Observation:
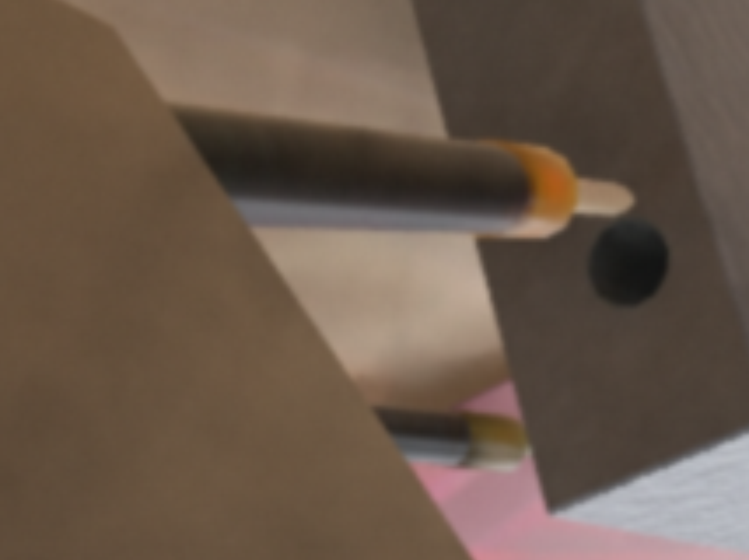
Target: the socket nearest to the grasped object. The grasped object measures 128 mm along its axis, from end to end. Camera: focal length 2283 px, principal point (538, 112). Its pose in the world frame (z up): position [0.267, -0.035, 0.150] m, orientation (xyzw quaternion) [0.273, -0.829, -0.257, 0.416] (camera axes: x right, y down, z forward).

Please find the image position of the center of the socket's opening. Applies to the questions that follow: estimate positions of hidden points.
(628, 262)
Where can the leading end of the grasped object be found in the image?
(627, 200)
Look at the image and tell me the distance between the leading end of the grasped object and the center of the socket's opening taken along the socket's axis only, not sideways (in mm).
2.0
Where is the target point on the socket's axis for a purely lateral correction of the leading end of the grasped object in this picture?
(615, 257)
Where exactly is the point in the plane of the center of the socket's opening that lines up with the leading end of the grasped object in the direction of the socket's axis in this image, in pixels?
(640, 205)
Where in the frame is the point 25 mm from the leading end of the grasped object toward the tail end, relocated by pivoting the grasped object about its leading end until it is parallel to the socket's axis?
(447, 121)
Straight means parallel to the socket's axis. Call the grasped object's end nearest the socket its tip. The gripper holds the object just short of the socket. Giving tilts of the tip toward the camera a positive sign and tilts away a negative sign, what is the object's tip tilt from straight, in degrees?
-15°
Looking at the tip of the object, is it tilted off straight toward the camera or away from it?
Away
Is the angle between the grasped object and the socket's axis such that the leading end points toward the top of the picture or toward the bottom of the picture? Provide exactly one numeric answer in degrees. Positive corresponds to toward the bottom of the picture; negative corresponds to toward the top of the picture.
-6
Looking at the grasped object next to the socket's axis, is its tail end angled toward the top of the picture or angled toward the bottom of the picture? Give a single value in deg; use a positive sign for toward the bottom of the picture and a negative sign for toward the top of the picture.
6
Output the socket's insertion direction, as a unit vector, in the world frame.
[-1.00, 0.00, 0.00]
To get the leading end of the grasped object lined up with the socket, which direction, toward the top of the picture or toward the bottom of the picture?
Down
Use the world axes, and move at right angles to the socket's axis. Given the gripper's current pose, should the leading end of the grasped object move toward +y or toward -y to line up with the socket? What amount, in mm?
3.6 mm +y
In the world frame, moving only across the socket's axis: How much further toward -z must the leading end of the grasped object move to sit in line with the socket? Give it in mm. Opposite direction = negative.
-2.6
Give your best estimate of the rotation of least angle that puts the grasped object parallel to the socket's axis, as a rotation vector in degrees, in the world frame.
[0, 16, 1]
